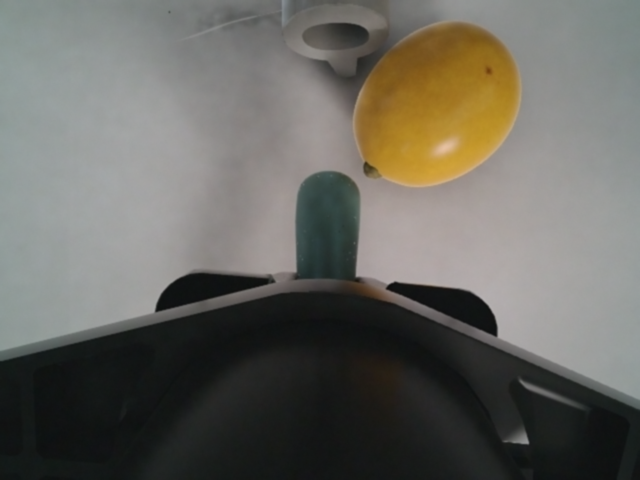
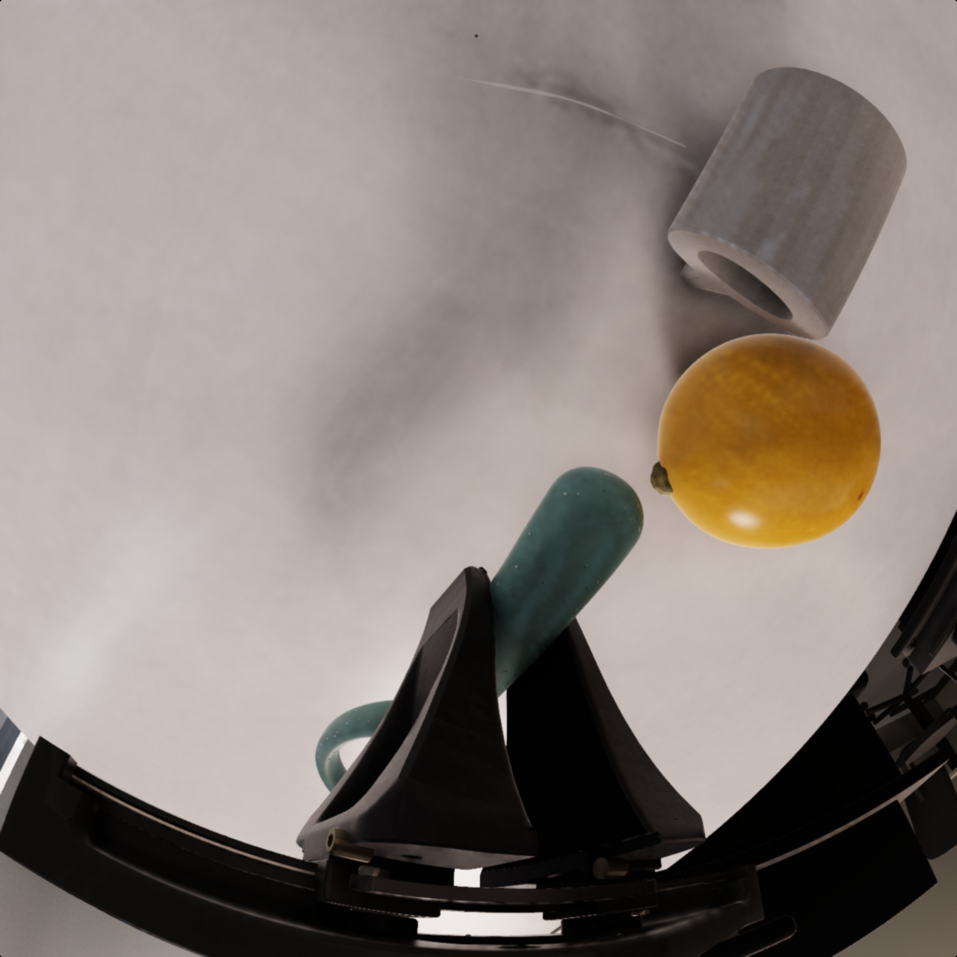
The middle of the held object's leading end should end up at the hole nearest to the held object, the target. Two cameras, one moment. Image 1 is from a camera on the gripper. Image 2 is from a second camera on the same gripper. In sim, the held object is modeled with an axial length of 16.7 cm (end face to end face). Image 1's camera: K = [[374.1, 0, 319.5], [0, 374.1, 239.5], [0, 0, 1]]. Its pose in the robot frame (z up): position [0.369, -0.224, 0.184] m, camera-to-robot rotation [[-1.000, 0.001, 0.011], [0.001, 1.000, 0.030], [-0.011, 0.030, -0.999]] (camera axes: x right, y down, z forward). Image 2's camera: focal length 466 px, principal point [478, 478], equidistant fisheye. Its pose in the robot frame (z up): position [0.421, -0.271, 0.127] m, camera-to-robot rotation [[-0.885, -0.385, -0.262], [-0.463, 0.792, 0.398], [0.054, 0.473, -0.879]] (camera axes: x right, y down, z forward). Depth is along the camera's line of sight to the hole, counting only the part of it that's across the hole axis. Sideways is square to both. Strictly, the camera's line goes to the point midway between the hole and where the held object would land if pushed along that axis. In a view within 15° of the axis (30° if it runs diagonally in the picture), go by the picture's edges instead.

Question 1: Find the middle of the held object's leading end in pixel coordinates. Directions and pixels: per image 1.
[330, 171]

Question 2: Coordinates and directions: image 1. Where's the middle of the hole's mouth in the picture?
[335, 37]

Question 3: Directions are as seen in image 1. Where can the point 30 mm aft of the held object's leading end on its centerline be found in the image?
[325, 250]

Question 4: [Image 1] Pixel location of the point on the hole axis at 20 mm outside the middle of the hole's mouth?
[335, 90]

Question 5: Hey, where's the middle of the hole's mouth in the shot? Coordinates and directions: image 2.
[746, 285]

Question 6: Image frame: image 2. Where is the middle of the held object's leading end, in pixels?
[621, 478]

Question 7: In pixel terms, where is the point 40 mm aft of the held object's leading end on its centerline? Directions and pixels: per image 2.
[522, 606]

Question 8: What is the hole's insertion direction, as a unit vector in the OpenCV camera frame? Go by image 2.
[0.46, -0.79, -0.40]

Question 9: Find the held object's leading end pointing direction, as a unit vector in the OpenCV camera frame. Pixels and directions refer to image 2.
[0.51, -0.79, -0.33]

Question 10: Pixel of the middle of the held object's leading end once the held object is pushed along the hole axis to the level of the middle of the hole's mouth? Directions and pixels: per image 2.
[746, 281]

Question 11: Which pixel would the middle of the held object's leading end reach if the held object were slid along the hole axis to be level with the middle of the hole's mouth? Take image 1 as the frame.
[330, 34]

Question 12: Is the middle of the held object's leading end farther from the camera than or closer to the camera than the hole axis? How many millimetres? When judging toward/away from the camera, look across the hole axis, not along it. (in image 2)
closer, 3.1 mm

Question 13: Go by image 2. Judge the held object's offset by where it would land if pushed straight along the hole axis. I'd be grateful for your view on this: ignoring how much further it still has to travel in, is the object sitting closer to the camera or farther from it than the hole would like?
closer

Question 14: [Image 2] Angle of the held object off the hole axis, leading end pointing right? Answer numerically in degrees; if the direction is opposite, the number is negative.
1.2

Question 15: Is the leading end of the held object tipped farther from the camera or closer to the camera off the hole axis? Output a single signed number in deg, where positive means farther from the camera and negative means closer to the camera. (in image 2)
4.8

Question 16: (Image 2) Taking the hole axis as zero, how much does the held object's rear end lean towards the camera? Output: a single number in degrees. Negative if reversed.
4.8

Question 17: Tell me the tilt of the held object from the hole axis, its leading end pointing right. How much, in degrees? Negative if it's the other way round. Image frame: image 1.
3.5

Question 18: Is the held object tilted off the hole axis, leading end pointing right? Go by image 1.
yes
